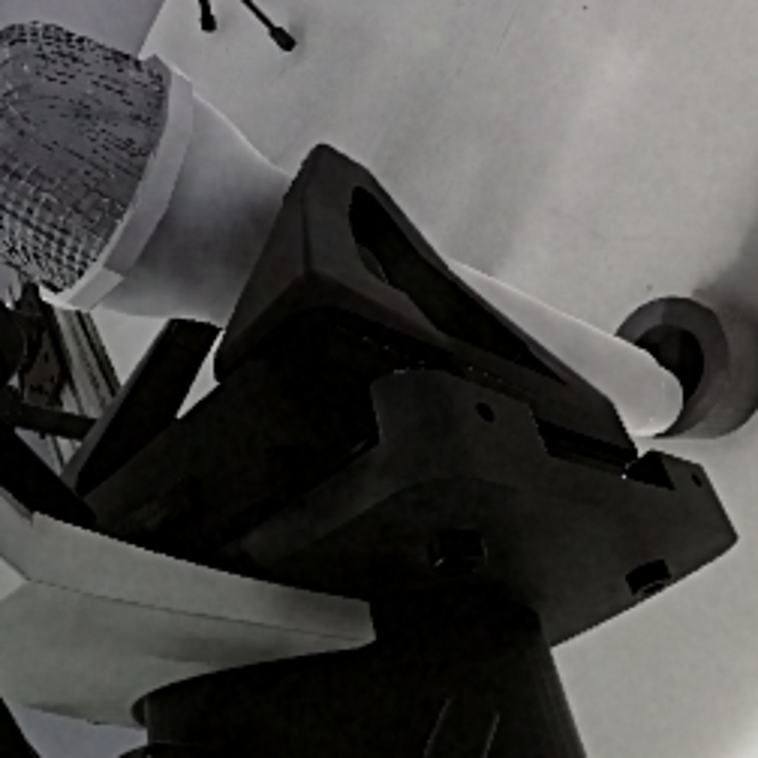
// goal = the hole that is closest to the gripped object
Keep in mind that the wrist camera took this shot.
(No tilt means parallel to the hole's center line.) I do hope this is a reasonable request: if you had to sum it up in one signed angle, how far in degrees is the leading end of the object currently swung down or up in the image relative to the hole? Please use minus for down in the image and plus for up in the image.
-5°
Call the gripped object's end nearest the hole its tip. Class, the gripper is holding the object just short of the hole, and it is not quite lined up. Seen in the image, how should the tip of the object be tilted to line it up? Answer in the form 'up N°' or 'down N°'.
up 5°
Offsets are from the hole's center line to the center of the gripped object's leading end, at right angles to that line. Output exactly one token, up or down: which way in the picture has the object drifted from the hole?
down
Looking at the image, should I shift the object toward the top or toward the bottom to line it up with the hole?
Shift it toward the top of the image.
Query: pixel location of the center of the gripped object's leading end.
(653, 402)
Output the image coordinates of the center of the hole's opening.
(664, 366)
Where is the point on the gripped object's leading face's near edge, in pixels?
(683, 406)
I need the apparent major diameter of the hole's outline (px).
88
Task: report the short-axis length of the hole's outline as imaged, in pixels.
75
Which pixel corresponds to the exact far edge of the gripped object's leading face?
(625, 397)
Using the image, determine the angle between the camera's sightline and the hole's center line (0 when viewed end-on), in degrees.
29
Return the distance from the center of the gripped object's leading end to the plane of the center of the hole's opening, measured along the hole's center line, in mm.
4.3
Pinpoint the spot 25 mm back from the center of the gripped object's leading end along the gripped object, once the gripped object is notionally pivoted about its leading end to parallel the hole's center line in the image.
(616, 397)
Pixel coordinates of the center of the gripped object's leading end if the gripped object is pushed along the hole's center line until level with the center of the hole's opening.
(659, 402)
